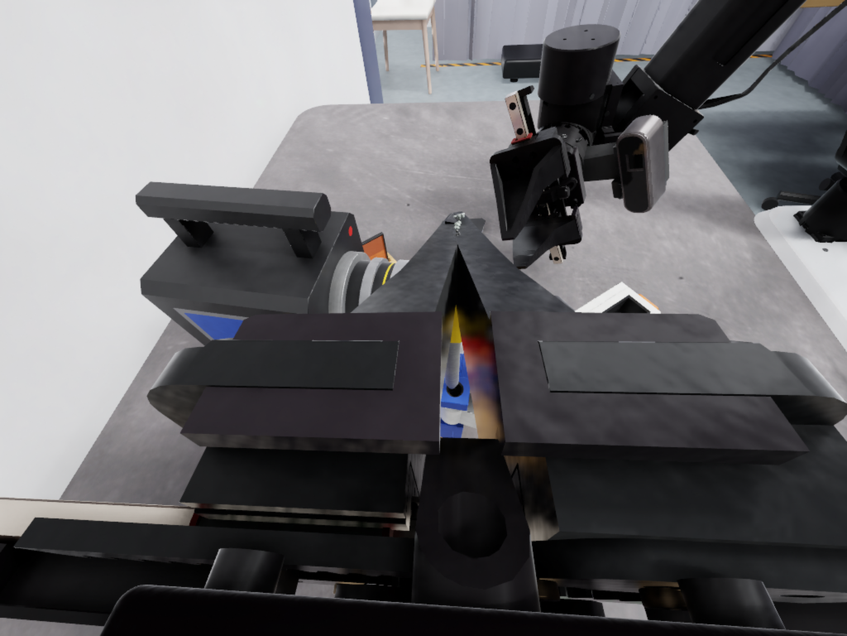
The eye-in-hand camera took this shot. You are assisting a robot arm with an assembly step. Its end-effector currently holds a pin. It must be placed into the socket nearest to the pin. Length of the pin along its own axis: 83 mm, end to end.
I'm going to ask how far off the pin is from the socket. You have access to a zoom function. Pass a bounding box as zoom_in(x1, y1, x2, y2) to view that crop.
zoom_in(400, 340, 500, 440)
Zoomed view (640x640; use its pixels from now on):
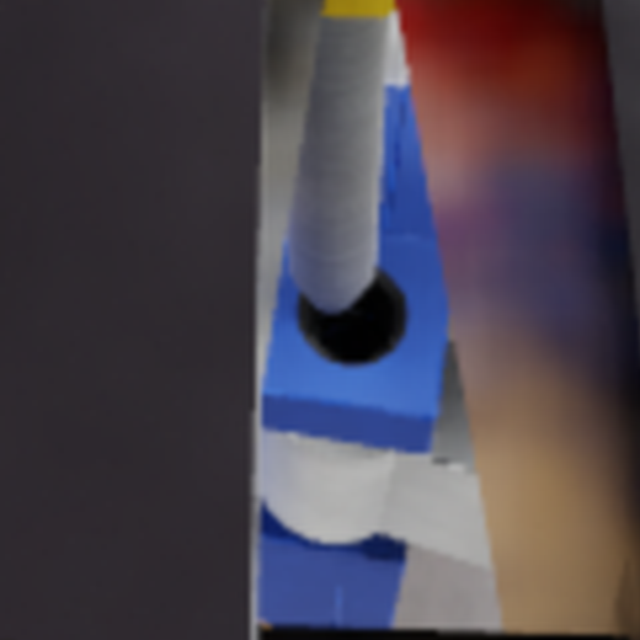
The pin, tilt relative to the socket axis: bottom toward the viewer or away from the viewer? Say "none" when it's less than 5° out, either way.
none
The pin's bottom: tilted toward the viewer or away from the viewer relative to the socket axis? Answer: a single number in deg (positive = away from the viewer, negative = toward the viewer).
-3
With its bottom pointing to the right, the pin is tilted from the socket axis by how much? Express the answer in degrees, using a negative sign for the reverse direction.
1
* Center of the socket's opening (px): (352, 313)
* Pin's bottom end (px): (331, 290)
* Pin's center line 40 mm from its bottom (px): (336, 22)
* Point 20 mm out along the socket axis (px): (359, 212)
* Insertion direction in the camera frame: [0.05, 0.56, 0.82]
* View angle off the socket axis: 22°
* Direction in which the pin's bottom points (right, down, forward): [0.06, 0.61, 0.79]
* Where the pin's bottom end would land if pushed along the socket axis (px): (330, 315)
